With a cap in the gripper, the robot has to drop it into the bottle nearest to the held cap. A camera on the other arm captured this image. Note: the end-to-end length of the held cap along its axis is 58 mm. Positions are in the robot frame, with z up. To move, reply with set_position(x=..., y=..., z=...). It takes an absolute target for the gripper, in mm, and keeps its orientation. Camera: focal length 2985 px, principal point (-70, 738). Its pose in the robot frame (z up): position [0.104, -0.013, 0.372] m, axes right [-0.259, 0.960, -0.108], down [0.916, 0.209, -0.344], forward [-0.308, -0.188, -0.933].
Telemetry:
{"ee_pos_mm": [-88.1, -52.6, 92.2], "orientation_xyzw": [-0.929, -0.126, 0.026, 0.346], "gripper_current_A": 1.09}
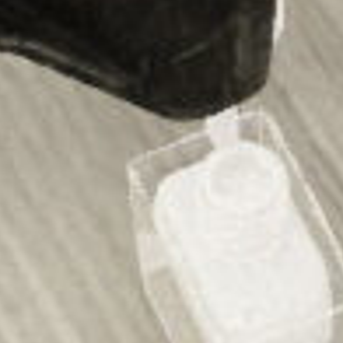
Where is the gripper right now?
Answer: [-88.1, -52.6, 92.2]
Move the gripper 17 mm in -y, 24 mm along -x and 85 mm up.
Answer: set_position(x=-112.1, y=-69.6, z=177.2)
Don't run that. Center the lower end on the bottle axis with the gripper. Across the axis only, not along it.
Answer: set_position(x=-88.5, y=-50.6, z=92.2)
